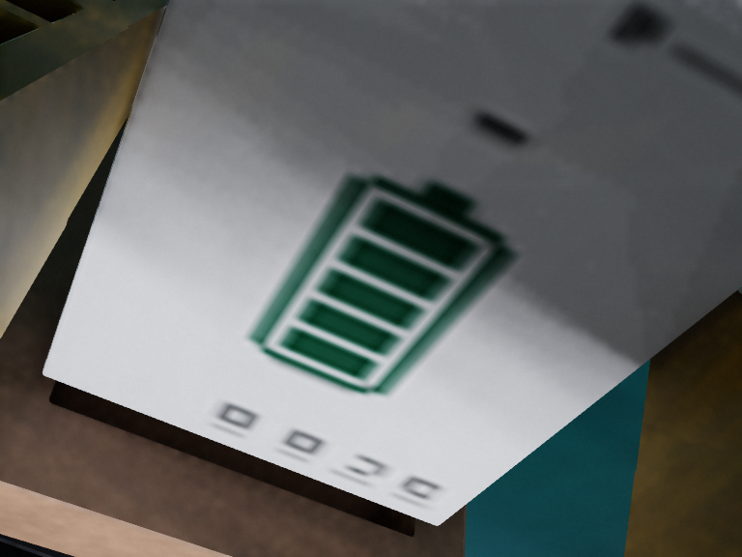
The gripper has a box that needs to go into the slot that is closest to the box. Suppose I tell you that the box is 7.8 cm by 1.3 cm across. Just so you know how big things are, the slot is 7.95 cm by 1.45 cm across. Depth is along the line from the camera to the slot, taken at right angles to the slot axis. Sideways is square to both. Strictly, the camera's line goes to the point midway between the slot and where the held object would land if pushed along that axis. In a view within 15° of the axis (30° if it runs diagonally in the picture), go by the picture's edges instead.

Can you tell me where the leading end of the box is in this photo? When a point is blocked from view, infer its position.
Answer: x=258, y=426

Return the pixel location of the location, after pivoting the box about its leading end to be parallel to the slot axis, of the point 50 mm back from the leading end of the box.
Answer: x=417, y=303

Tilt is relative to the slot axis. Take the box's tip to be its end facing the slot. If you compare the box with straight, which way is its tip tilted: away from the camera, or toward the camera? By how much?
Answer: Away from the camera, 2 degrees

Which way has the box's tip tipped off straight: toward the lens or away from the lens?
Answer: Away from the lens, by 2°.

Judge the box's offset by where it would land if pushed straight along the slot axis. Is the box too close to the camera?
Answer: Yes.

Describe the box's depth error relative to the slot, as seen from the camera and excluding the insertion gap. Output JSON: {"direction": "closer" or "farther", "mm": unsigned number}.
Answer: {"direction": "closer", "mm": 4}

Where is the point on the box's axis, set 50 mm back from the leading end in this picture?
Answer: x=376, y=267

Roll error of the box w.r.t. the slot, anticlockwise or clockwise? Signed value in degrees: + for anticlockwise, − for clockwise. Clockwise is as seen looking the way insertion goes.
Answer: -5

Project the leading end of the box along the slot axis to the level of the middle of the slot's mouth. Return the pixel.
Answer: x=233, y=446

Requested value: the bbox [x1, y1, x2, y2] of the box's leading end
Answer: [39, 319, 443, 528]

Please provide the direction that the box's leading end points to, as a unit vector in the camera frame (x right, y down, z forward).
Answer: [-0.44, 0.58, 0.69]

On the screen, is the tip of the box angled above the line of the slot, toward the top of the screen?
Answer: No

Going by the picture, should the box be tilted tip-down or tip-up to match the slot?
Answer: tip-up

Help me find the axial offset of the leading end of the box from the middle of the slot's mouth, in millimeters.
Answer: 11 mm

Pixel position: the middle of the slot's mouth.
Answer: x=254, y=442
